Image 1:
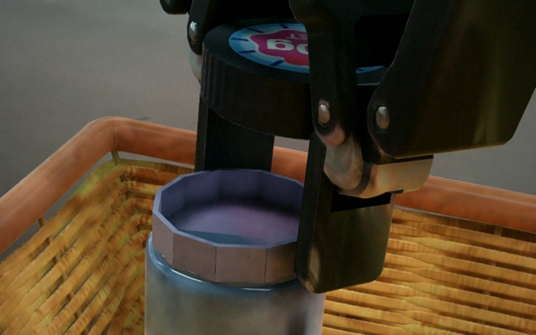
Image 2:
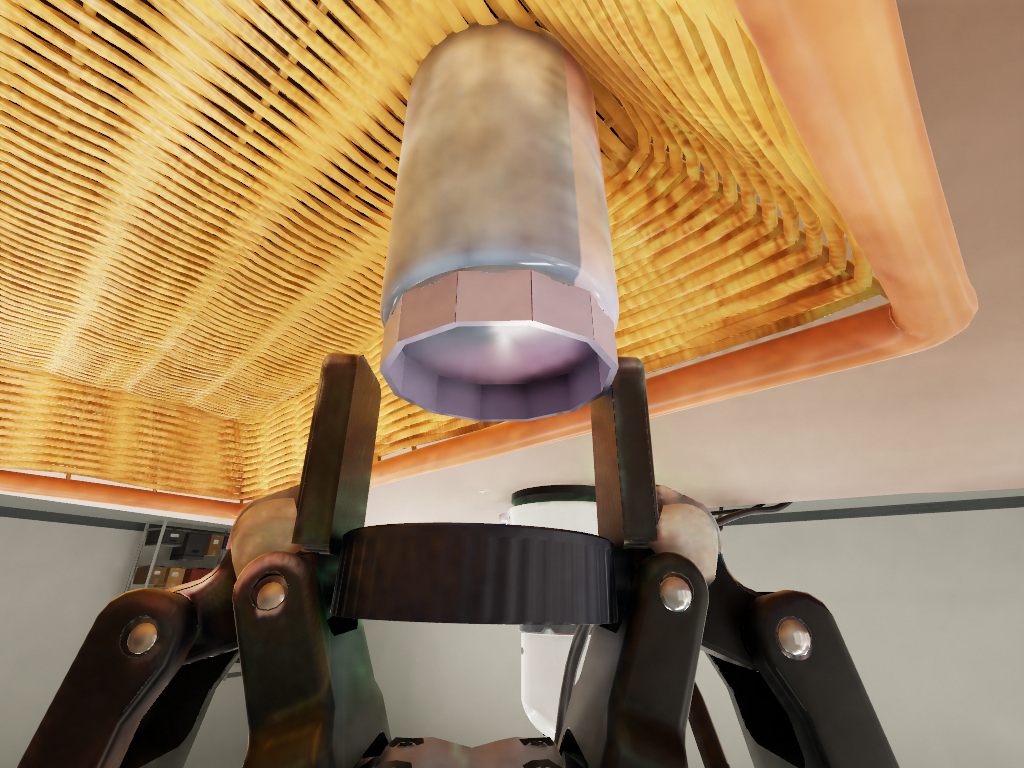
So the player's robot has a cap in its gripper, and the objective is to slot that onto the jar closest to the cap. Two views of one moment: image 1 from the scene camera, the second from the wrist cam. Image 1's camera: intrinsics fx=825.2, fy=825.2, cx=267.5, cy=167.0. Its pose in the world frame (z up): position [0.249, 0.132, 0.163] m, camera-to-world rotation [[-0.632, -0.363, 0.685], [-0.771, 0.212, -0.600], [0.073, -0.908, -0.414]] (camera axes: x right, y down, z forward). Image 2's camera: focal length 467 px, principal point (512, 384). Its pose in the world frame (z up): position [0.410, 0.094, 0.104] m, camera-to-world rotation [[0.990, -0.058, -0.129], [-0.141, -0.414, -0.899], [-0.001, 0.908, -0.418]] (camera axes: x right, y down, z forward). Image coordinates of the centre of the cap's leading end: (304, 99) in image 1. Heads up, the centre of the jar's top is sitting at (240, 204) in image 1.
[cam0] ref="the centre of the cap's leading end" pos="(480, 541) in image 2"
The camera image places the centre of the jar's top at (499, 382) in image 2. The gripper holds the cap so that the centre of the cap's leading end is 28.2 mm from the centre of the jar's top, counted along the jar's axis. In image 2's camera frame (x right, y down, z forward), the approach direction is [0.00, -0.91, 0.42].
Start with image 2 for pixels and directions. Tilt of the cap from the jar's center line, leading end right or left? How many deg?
right, 1°
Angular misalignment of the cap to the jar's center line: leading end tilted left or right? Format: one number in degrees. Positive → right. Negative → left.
1
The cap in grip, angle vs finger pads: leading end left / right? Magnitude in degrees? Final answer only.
right, 1°
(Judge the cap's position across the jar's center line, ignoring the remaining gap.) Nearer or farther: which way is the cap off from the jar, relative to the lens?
Farther
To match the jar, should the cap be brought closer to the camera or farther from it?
Closer
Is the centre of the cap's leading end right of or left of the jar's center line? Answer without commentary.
left
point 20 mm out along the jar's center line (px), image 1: (245, 132)
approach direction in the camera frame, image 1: [-0.07, 0.91, 0.41]
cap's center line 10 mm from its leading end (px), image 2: (477, 596)
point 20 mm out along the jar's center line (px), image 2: (498, 484)
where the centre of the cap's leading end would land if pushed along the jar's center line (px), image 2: (484, 409)
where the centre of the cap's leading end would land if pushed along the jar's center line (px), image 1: (294, 200)
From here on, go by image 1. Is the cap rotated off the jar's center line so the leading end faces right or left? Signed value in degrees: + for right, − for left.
-1
